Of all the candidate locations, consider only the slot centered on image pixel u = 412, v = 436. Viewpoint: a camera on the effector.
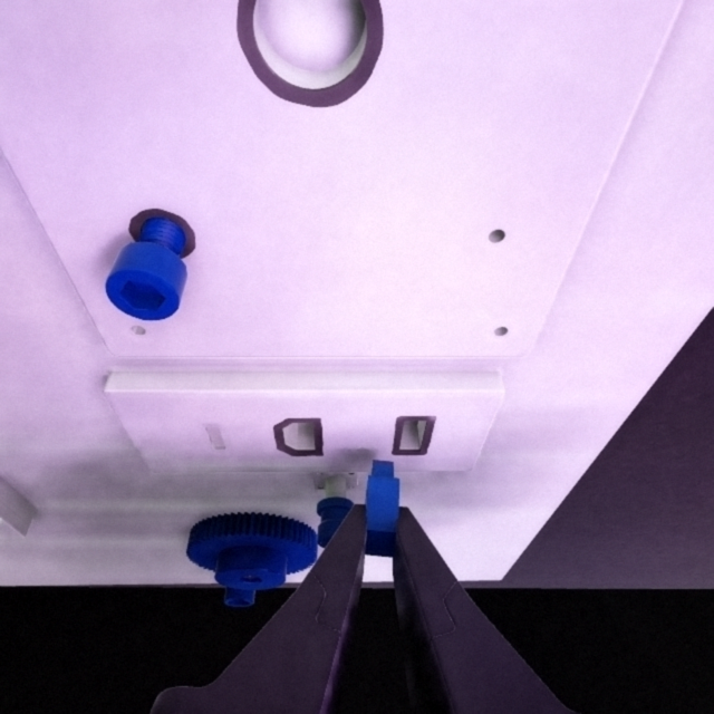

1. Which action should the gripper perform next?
Tilt the held object's back end 24 degrees farther from the camera, pivoting on its leading end. Turn it 3 degrees counterclockwise, as seen from its back end. Shift the held object 11.7 mm right and 9.4 mm closer to the camera. Then slide it straight in.

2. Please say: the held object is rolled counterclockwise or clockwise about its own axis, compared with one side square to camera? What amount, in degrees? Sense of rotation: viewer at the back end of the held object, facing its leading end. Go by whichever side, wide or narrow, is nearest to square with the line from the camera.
6 degrees clockwise

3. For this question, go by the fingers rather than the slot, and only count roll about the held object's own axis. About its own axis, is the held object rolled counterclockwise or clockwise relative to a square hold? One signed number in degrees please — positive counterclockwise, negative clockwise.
-3

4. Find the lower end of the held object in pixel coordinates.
(380, 483)

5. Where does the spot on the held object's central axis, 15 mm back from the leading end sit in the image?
(380, 516)

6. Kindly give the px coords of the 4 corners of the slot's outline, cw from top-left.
(404, 420), (427, 420), (420, 451), (398, 451)

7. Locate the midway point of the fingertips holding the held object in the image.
(383, 513)

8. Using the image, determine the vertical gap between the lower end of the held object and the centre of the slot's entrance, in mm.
11.1

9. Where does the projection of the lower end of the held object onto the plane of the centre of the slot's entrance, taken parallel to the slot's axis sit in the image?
(378, 453)
